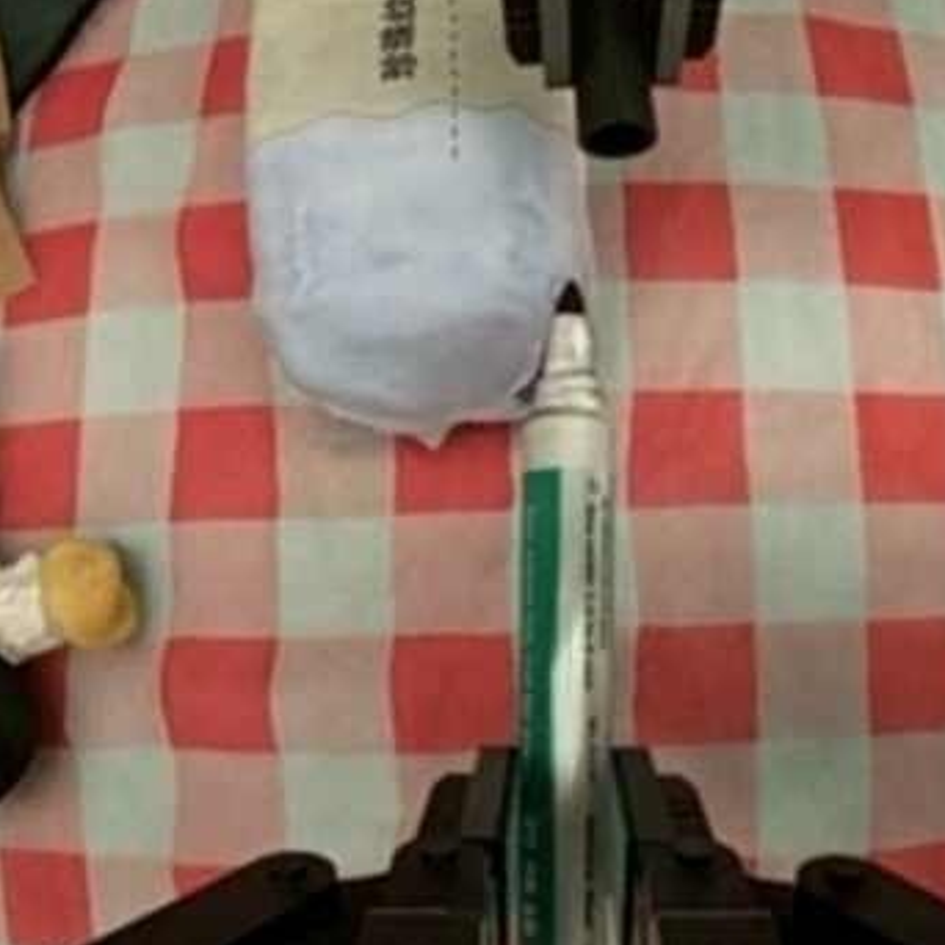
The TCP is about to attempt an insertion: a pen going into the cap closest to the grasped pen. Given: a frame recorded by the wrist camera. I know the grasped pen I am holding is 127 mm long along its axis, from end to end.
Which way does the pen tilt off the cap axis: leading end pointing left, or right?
right
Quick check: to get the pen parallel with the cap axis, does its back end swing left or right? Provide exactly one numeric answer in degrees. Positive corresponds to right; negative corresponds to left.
5
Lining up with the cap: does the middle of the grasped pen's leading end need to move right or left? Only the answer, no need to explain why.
right
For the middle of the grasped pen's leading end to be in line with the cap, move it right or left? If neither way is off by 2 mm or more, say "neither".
right
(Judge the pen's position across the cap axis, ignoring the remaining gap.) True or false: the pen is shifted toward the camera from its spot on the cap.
True
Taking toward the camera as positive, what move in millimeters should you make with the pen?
-8.0 mm
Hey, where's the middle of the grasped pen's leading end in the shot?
[571, 281]
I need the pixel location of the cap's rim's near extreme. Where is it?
[617, 124]
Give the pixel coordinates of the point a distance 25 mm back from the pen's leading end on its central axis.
[569, 416]
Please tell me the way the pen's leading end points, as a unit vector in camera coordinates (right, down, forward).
[0.01, -1.00, 0.03]
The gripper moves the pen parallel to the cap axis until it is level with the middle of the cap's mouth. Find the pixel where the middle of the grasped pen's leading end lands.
[557, 125]
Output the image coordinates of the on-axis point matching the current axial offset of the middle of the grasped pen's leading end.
[634, 291]
